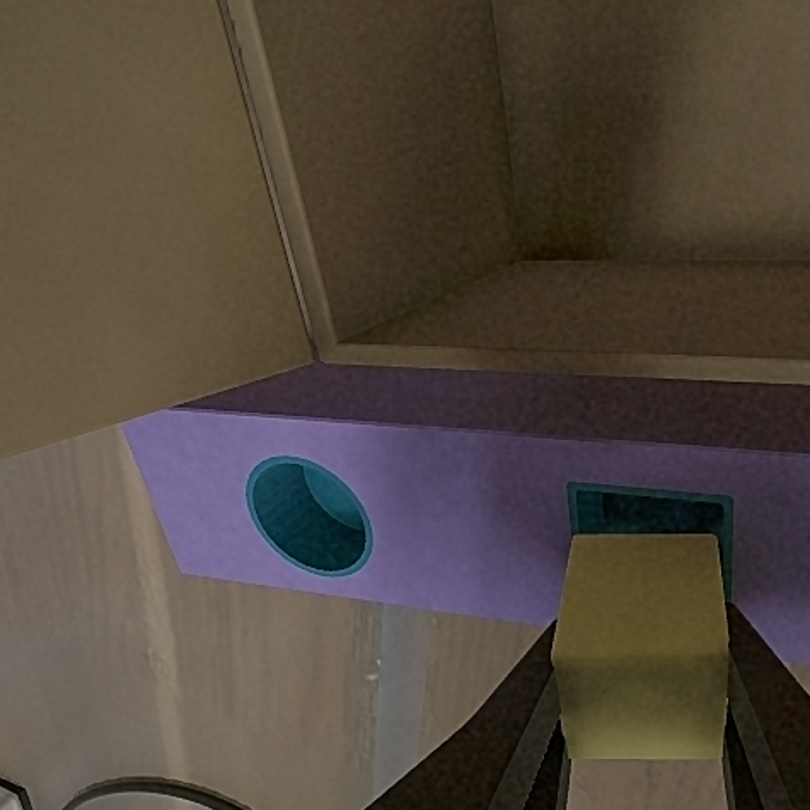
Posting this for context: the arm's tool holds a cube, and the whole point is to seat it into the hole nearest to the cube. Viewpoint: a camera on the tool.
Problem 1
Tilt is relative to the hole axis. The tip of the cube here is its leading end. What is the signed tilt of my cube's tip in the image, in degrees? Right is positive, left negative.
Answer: -13°

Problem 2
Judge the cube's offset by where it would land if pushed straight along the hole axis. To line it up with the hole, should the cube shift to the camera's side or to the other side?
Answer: the camera's side

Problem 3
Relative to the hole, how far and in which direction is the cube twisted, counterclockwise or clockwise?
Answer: It's twisted 2° clockwise.

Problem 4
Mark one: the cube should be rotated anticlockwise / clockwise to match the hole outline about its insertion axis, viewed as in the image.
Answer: anticlockwise

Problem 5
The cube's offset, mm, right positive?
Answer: 0.9 mm

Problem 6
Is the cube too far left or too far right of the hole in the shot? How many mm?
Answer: Right, 0.9 mm

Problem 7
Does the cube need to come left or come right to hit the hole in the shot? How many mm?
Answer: Left, 0.9 mm

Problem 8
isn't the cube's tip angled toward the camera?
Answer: yes

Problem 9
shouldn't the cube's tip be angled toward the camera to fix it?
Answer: no
